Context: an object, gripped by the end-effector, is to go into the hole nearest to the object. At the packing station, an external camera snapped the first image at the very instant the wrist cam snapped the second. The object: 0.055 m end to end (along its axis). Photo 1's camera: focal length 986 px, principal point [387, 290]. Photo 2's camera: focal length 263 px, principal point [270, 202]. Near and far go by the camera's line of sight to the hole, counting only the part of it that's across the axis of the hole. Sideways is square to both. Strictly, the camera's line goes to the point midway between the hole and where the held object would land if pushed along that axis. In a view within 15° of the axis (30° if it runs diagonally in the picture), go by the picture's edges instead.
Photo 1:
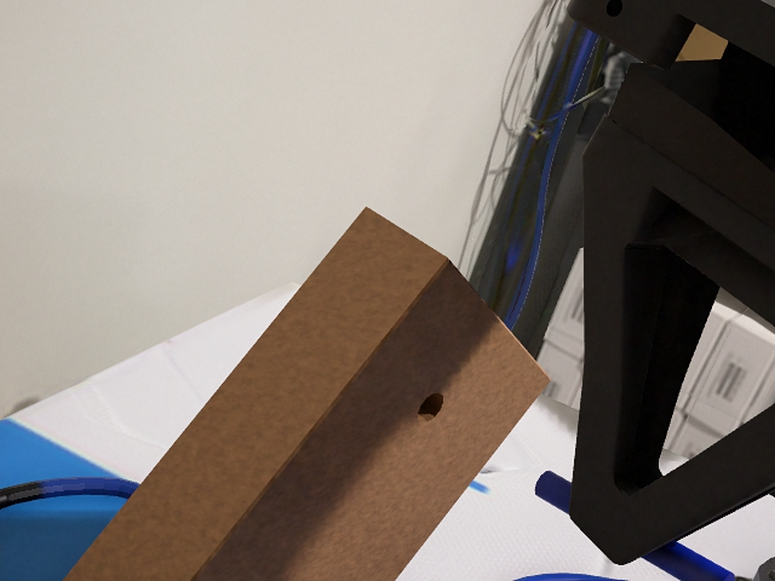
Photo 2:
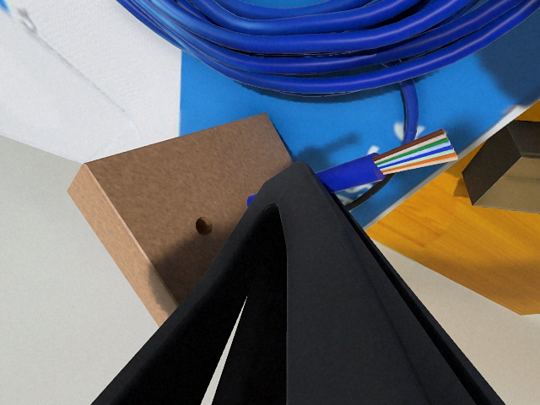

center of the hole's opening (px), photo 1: [430, 407]
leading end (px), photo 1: [543, 483]
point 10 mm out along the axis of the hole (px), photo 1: [460, 431]
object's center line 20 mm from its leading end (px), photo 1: [624, 529]
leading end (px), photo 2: [254, 203]
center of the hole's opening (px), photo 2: [204, 226]
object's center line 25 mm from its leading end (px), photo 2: [314, 185]
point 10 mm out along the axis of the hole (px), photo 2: [217, 219]
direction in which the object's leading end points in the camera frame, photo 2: [-0.66, 0.19, 0.72]
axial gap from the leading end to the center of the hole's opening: 33.3 mm
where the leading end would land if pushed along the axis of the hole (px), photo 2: [200, 228]
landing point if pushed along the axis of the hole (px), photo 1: [436, 400]
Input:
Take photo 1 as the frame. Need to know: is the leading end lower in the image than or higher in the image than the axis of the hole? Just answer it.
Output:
higher
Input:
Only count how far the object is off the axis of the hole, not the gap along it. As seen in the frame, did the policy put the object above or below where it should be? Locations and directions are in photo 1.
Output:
Above
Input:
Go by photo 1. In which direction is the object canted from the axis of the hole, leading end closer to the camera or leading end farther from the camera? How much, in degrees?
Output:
4.1° farther
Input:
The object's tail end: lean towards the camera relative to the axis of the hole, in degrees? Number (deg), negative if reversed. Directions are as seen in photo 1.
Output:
4.1
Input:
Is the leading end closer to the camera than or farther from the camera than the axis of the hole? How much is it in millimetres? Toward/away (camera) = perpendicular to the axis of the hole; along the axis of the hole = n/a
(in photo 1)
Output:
0.1 mm farther
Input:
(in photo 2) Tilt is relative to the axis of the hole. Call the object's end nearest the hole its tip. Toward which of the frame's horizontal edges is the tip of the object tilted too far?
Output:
Toward the top edge
